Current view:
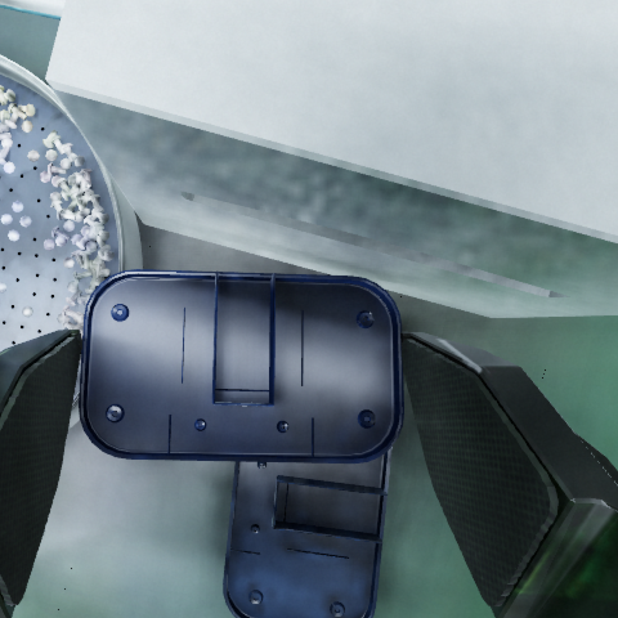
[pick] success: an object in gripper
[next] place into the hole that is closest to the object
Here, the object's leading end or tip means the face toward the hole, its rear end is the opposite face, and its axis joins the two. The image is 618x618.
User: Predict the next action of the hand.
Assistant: Swing the object's rear end 15° to the left and 7° further from the camera, pivoting on its leading end. Move the object 23.3 mm to the right and 19.4 mm nearer to the camera. Then push it straight in.

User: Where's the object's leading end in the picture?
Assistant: [243, 273]

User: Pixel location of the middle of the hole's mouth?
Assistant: [374, 245]

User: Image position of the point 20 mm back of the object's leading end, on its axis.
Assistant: [242, 363]

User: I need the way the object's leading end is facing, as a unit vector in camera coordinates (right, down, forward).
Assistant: [0.02, -0.99, 0.13]

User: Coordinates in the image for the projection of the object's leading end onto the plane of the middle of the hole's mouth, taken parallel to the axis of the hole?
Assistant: [252, 237]

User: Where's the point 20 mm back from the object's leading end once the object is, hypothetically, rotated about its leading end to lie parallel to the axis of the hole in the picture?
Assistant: [220, 359]
